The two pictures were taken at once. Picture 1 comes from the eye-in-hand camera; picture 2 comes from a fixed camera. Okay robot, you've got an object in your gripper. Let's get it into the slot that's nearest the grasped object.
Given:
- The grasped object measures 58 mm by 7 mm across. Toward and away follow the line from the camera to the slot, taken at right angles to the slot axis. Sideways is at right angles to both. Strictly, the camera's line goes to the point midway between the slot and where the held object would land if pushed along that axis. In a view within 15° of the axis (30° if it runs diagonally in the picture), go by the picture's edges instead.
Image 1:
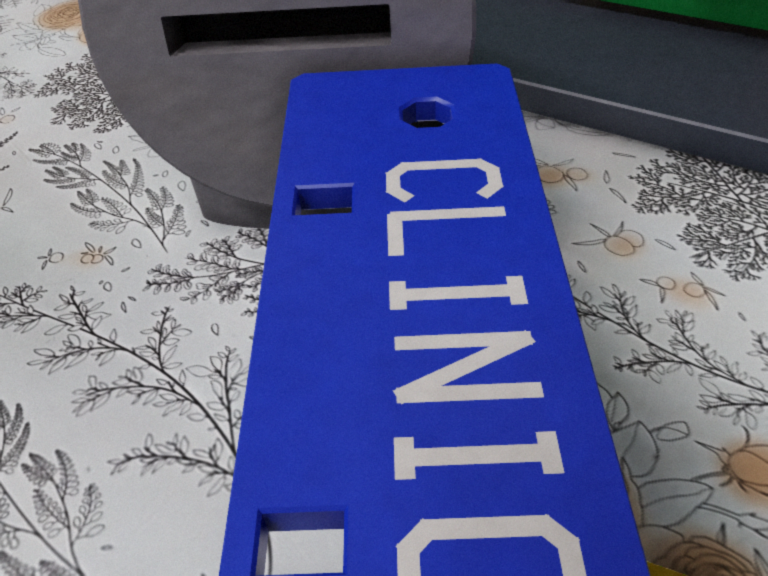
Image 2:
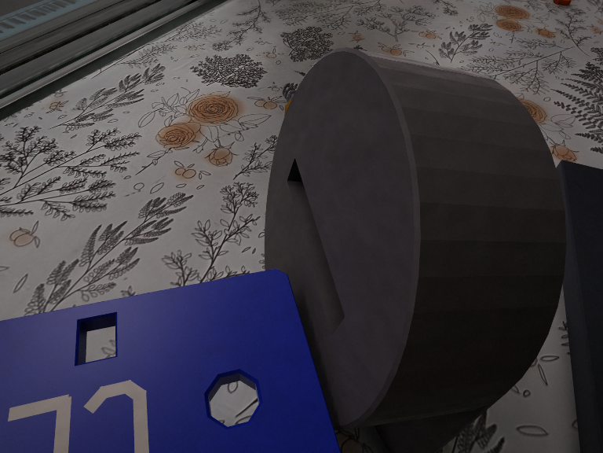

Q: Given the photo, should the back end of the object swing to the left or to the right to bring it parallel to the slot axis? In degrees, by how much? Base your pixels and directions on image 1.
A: 9° left

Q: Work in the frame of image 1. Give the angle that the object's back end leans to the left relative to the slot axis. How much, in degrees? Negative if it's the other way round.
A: -9

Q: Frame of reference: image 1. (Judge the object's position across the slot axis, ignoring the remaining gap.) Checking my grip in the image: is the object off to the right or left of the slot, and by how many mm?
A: Right, 35.3 mm

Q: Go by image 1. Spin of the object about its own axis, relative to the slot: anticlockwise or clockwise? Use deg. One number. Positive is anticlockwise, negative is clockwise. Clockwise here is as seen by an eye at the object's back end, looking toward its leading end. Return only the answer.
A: -1

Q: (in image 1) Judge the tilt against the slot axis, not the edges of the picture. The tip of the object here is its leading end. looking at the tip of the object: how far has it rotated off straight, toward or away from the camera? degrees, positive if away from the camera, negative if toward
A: -10°

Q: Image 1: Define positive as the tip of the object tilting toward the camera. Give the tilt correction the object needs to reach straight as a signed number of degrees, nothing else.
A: -10
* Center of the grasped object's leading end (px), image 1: [400, 79]
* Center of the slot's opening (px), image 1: [276, 30]
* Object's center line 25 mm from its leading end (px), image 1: [403, 132]
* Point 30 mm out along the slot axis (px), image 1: [252, 62]
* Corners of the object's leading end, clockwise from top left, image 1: [297, 73], [503, 62], [501, 86], [300, 96]
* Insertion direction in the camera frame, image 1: [0.06, -0.55, 0.83]
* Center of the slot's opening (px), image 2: [310, 236]
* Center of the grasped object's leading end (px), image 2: [310, 359]
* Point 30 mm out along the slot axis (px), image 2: [210, 234]
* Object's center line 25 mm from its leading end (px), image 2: [218, 382]
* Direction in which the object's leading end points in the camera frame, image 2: [0.96, -0.16, 0.22]
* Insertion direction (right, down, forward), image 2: [0.94, 0.03, 0.35]
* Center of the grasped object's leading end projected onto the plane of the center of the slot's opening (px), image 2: [323, 358]
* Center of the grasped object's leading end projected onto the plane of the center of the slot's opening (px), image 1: [400, 75]

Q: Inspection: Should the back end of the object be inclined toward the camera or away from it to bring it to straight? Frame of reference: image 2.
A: The back end should be inclined 9° toward the camera.

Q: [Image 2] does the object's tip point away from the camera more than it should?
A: no

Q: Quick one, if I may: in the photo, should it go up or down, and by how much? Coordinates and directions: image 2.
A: Up, 34.9 mm
